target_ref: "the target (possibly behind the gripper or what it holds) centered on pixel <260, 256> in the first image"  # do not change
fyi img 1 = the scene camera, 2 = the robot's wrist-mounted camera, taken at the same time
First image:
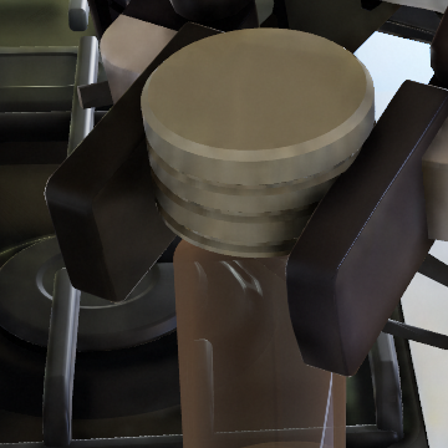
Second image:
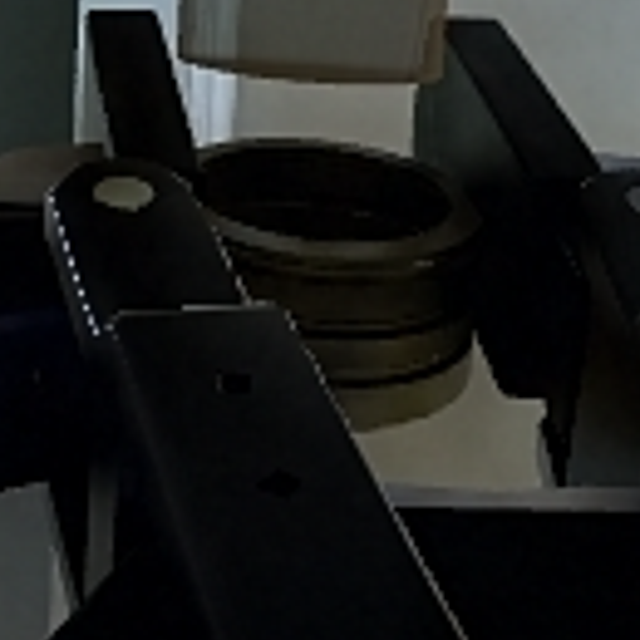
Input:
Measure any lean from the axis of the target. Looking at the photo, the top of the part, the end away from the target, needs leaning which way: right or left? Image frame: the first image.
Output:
right

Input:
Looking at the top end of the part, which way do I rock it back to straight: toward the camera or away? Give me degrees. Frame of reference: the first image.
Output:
Away from the camera, 8°

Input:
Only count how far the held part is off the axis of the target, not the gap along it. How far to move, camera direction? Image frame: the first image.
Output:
2 mm away from the camera.

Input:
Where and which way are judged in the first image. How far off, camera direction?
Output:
2 mm too close to the camera.

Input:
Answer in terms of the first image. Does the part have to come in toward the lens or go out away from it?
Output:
out

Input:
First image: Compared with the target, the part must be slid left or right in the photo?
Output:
Left

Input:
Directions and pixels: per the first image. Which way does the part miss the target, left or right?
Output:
right

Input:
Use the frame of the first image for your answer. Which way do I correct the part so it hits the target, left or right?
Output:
left
